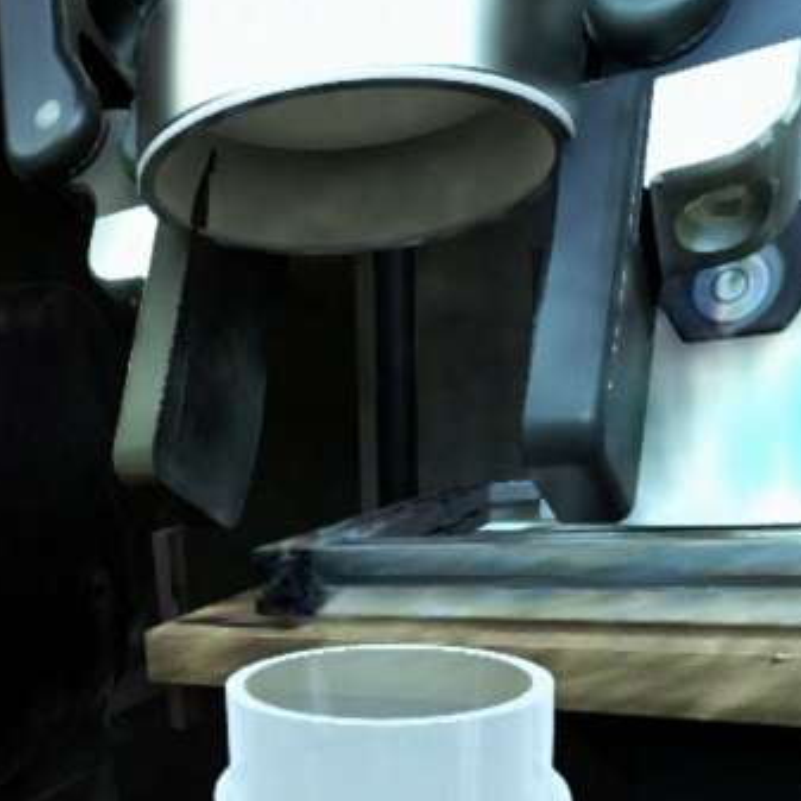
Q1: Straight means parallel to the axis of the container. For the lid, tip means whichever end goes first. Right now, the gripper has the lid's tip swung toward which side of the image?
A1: Left
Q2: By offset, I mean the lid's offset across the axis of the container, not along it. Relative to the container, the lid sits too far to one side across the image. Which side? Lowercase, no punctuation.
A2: left
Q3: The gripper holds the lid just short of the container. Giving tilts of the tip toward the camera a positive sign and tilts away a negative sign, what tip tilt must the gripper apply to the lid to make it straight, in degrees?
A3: -9°
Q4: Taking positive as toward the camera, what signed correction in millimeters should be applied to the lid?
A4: -5.7 mm
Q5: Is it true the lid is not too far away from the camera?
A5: Yes
